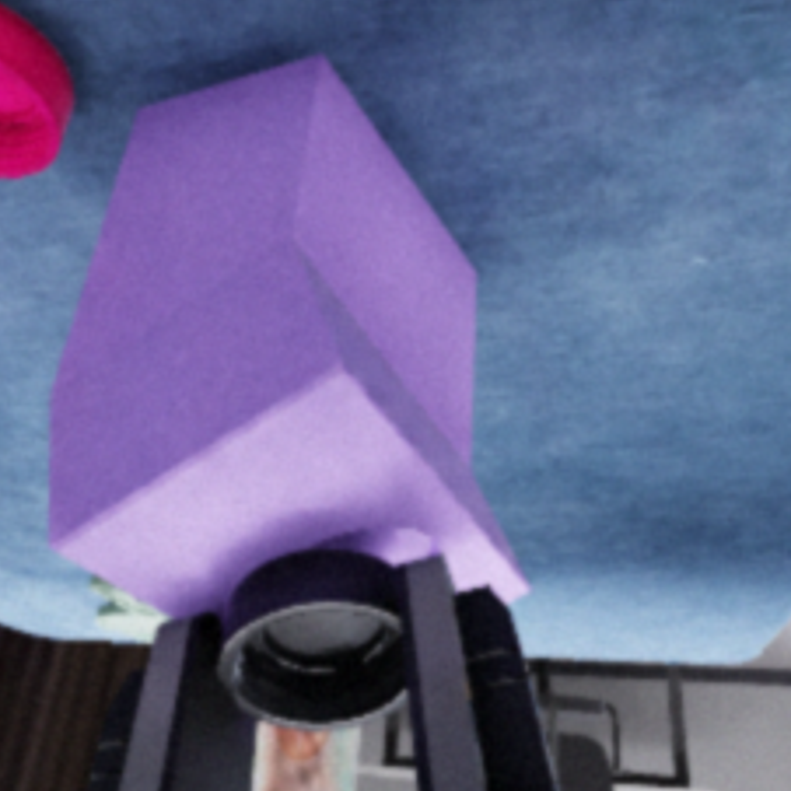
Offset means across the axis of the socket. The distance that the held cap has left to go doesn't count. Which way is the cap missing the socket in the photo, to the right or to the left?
It's missing it to the left.

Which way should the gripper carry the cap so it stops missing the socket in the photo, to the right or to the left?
It should carry it to the right.

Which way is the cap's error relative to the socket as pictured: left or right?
Left

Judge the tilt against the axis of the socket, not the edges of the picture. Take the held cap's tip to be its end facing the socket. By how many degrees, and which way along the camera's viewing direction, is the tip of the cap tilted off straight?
8° away from the camera

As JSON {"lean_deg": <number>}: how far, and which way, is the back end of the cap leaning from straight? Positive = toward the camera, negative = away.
{"lean_deg": 8}

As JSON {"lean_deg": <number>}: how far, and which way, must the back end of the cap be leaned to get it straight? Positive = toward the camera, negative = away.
{"lean_deg": -8}

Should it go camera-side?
No.

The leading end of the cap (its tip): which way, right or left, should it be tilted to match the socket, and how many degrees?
Left, 12°

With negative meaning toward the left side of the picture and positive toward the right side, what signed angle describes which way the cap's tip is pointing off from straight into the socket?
+12°
